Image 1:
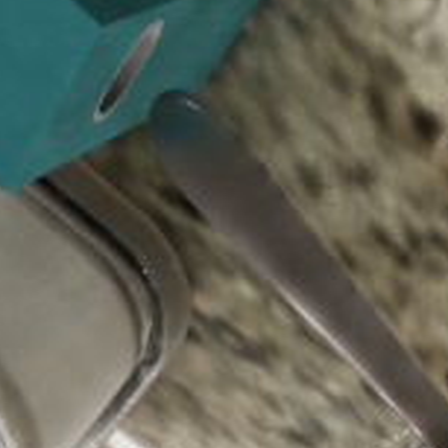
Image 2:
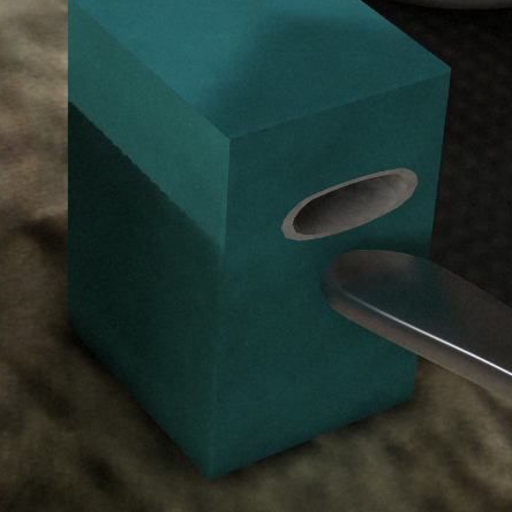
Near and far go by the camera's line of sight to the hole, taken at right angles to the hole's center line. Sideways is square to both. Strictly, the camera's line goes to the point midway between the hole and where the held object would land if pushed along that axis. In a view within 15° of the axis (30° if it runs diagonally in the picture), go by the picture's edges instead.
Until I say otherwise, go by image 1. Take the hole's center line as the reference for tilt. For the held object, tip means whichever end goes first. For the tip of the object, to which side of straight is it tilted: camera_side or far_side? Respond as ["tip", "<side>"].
["tip", "far_side"]
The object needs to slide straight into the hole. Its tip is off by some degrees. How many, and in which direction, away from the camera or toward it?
9 degrees, away from the camera.
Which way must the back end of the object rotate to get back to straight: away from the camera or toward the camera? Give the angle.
Away from the camera, 9°
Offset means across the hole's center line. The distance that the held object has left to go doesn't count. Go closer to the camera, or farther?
Closer.
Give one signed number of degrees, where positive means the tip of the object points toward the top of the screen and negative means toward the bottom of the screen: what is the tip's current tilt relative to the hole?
7
